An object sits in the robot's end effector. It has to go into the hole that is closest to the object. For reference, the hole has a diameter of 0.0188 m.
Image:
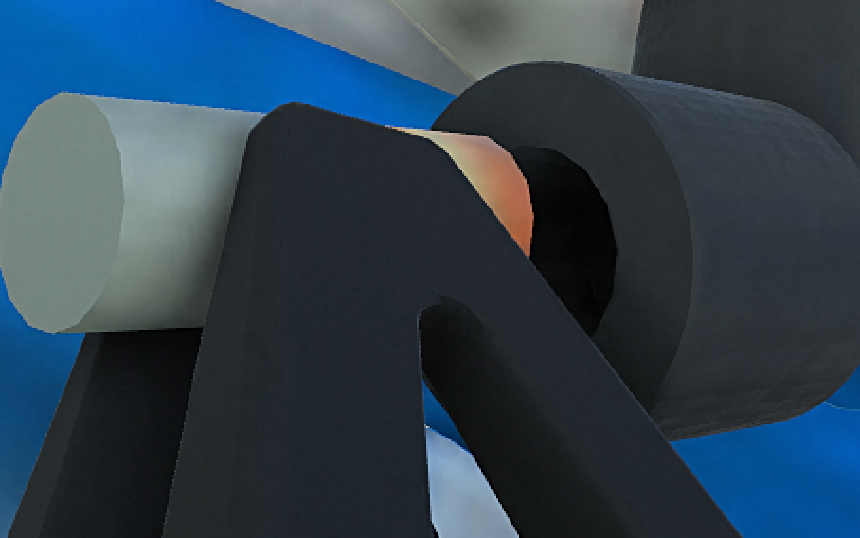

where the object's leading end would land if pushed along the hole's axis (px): (559,225)

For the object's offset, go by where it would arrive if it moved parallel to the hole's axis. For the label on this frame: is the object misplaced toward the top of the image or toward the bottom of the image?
Top

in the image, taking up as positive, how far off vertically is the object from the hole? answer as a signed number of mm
+2.5 mm
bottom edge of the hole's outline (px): (525,369)
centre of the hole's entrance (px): (527,255)
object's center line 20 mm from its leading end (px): (264,216)
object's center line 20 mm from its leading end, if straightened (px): (264,214)
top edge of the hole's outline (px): (528,144)
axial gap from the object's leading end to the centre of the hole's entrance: 12.1 mm

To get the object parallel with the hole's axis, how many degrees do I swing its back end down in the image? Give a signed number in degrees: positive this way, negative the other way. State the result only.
0
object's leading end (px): (464,222)

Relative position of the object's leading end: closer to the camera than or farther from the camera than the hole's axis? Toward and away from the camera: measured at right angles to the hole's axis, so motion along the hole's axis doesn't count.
closer

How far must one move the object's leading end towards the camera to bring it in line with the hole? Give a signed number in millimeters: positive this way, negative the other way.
-3.5
